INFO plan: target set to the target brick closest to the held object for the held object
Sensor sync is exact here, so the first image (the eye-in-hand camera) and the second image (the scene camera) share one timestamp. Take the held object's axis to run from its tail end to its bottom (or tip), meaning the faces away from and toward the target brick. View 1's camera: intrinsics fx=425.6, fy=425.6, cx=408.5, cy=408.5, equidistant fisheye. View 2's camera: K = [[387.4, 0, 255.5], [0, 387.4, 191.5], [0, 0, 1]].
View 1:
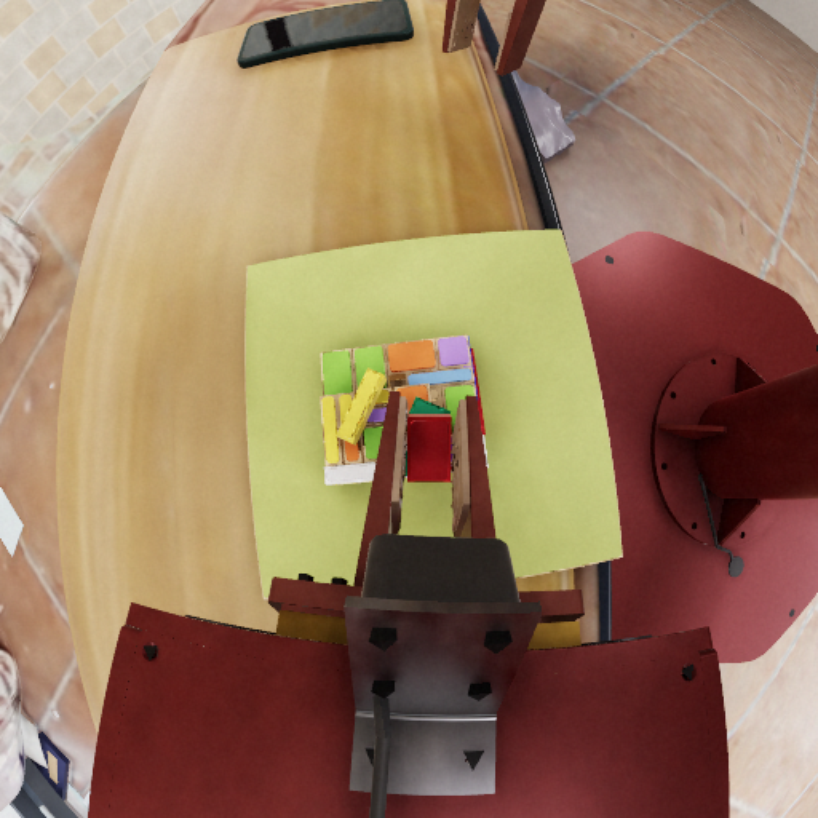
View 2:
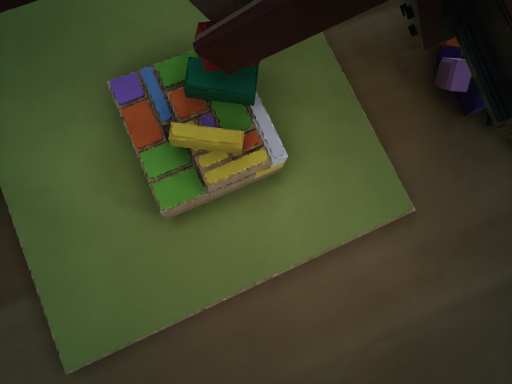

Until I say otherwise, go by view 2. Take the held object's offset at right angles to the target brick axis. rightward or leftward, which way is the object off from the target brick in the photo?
rightward

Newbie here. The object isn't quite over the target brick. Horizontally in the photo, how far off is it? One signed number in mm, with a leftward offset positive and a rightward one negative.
-2.5 mm

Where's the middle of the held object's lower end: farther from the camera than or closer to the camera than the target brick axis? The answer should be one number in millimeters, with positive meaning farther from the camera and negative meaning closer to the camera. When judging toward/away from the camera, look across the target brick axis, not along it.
5.2

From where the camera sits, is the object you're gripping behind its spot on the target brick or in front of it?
Behind

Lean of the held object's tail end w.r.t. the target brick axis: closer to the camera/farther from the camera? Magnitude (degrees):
Farther, 4.9°

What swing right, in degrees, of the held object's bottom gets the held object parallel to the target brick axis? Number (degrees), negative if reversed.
14.6

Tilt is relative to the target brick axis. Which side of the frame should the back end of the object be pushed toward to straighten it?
Left

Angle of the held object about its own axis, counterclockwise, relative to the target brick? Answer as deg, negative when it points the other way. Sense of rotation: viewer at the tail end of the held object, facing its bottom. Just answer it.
23.8

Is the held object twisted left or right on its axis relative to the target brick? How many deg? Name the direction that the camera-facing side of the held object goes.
Right, 23.8°
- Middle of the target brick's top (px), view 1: (418, 438)
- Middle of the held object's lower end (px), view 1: (428, 445)
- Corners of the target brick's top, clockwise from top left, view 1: (417, 398), (448, 411), (418, 478), (387, 464)
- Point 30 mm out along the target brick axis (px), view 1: (416, 428)
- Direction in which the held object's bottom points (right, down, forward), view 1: [0.03, -0.09, 1.00]
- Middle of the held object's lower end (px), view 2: (226, 52)
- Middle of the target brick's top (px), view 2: (221, 75)
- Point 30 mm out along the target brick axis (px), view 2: (220, 34)
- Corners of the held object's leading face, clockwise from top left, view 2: (194, 37), (246, 33), (258, 65), (205, 71)
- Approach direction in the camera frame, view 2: [-0.07, 0.20, 0.98]
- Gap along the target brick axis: 9.8 mm
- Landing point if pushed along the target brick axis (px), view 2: (226, 64)
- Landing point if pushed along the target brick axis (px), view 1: (428, 447)

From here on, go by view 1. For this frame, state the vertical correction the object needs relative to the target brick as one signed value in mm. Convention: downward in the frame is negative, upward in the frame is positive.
+3.8 mm
